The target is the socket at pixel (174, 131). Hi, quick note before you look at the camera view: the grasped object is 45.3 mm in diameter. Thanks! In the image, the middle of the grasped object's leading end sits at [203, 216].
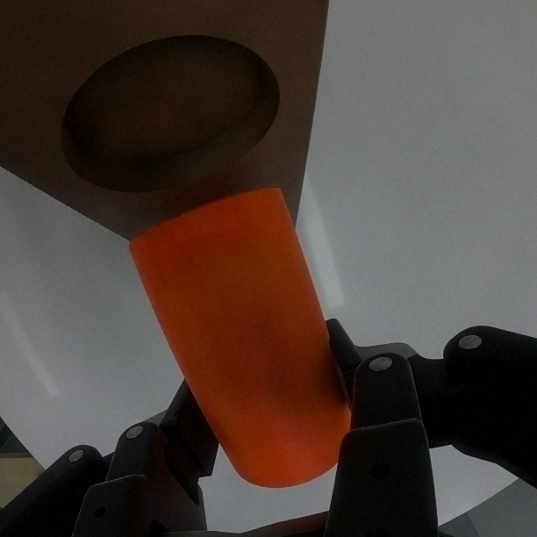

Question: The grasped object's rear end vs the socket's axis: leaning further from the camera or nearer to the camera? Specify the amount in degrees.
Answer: further, 18°
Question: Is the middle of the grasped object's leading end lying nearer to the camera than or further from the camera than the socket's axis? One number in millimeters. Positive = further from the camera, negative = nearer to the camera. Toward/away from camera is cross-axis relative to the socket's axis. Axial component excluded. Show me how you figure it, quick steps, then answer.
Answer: Leading end at [203, 216], socket at [174, 131]
Gap along the axis ≈ 9.0 mm
Pushed straight in, it lands at [195, 189]
Its miss has a component of 61.1 px further from the camera
Scale that way ≈ 2.18 px/mm
Offset = 61.1 / 2.18 = 28.0 mm
Final answer: +28.0
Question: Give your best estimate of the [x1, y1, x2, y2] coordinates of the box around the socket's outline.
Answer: [60, 36, 279, 192]
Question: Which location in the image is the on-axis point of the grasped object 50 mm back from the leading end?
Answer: [263, 370]
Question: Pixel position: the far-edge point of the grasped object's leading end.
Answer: [204, 222]
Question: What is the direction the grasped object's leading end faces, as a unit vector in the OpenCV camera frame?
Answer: [-0.34, -0.92, -0.18]
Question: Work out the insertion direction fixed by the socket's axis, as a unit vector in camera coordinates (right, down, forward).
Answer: [-0.33, -0.93, 0.14]
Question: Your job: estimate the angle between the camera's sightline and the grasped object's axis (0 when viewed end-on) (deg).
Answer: 84°
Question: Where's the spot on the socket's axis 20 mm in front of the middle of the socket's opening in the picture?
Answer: [198, 210]
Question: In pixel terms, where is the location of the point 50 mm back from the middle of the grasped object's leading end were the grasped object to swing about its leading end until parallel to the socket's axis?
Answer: [263, 389]
